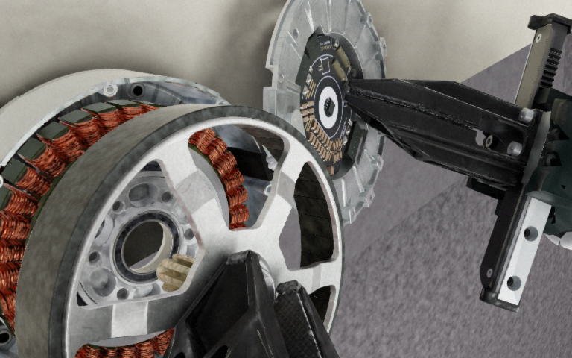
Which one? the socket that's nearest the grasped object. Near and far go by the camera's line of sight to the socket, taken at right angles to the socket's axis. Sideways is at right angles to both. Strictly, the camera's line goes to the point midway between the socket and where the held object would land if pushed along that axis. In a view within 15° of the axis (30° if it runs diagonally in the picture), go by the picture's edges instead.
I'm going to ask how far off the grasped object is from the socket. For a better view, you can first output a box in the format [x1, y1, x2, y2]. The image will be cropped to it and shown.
[70, 160, 260, 350]
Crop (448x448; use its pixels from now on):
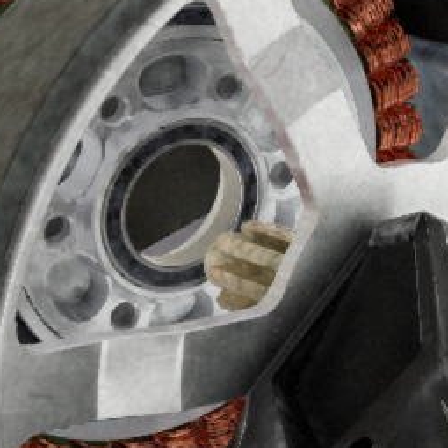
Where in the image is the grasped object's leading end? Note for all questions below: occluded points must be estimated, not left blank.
(226,259)
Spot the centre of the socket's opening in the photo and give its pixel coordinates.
(185,205)
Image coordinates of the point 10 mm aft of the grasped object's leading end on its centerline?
(283,279)
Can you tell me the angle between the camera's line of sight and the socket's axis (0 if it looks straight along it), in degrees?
35
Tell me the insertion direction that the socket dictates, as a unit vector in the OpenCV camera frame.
[-0.67, -0.21, 0.71]
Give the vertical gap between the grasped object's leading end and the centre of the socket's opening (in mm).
14.1
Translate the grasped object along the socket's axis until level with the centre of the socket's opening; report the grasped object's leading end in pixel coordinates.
(163,220)
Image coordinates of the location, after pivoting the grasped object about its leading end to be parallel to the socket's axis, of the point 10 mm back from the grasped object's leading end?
(276,290)
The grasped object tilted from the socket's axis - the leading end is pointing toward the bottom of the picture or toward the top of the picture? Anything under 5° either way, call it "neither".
down
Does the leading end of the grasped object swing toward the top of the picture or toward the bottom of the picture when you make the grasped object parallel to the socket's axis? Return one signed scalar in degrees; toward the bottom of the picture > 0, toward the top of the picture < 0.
-8
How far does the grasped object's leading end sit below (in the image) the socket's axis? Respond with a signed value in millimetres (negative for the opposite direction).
+2.7
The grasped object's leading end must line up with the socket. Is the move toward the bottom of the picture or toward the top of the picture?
up
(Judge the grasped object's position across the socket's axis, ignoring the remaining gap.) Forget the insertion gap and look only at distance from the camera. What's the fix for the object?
Move it away from the camera.
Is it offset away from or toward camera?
Toward
